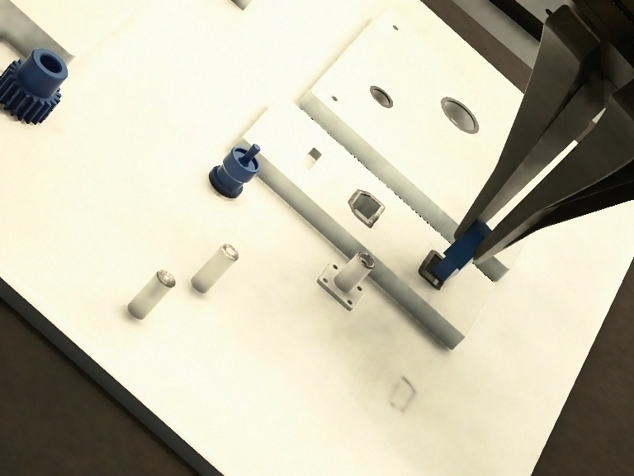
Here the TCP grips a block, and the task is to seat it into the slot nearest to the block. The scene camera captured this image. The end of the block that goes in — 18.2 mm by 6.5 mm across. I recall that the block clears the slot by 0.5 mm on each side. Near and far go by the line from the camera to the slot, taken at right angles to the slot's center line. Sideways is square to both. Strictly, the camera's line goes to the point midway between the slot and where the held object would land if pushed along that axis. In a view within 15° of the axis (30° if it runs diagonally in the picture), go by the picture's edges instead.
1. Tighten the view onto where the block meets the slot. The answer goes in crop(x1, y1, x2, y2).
crop(410, 210, 530, 330)
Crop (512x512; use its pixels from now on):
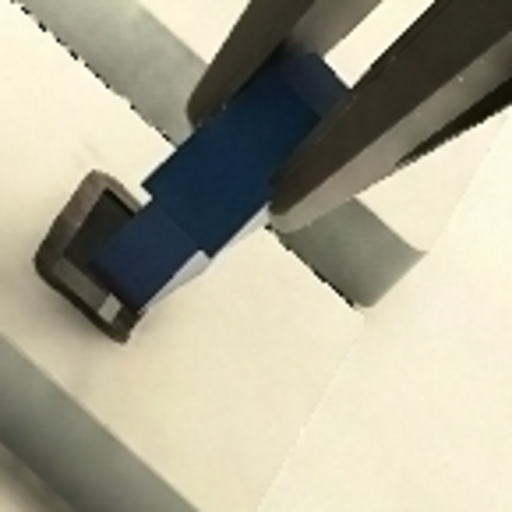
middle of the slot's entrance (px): [108, 255]
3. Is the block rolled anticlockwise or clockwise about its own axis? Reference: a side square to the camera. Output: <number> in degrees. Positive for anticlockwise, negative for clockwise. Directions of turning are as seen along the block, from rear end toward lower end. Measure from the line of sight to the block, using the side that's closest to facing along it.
-6
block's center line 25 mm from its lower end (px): [318, 90]
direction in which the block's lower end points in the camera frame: [-0.61, 0.66, 0.44]
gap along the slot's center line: 2 mm
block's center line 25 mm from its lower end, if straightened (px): [314, 98]
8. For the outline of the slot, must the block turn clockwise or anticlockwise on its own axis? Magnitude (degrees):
anticlockwise, 12 degrees
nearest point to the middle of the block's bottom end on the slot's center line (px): [123, 240]
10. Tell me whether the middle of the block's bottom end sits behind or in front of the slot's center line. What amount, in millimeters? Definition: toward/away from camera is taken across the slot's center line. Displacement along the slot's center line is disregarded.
in front, 1 mm
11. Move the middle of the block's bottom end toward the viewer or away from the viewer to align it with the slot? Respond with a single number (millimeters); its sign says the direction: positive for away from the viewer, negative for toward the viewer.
1
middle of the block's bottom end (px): [145, 268]
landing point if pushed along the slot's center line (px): [130, 283]
